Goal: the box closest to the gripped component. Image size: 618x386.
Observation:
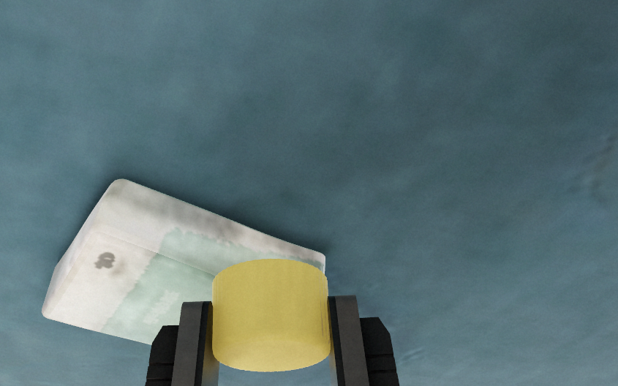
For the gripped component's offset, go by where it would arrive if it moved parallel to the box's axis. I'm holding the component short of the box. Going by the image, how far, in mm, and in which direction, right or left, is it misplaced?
24.9 mm, right

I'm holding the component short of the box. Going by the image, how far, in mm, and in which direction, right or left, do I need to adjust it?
24.9 mm, left

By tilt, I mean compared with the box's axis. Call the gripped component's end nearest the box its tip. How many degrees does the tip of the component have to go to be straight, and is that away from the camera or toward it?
10°, away from the camera

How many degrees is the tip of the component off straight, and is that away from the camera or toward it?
10°, toward the camera

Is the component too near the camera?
Yes

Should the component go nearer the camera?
No

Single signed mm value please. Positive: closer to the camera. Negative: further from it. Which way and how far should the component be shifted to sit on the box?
-29.4
